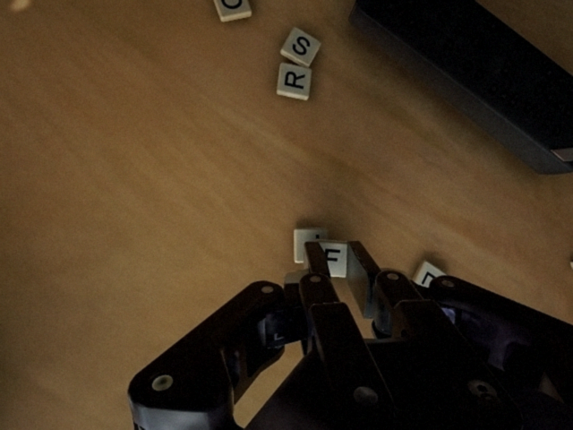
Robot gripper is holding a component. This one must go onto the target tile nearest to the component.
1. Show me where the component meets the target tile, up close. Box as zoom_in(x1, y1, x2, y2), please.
zoom_in(250, 200, 370, 320)
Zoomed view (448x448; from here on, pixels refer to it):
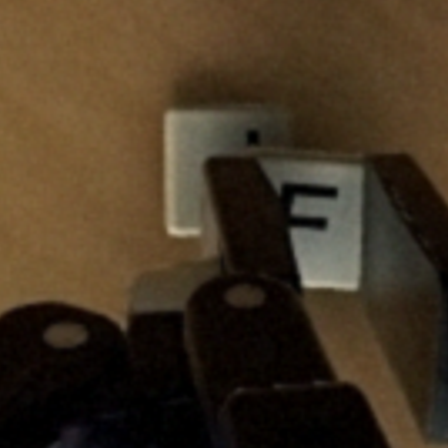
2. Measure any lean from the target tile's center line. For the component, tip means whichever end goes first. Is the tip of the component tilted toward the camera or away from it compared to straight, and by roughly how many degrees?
Away from the camera, 9°
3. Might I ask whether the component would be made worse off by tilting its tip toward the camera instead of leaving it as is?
No
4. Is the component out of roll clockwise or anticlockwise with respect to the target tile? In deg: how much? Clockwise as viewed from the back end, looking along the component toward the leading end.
clockwise, 5°
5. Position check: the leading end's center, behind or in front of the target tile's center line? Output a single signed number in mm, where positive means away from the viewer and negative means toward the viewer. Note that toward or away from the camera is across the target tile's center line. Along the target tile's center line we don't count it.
7.2
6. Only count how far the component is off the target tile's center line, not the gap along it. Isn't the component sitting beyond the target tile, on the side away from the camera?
Yes
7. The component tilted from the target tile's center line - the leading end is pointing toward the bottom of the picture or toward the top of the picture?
up
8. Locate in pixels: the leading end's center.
[300, 212]
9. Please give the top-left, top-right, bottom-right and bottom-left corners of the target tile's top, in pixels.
[167, 103], [293, 103], [297, 234], [169, 236]
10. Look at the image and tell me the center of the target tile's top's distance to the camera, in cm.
18.1 cm
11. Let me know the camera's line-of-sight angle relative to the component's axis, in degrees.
23°
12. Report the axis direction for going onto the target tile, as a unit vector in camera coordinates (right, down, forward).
[-0.19, 0.13, 0.97]
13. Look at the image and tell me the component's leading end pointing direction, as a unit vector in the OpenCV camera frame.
[-0.06, -0.23, 0.97]
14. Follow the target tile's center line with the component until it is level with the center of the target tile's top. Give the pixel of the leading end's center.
[284, 213]
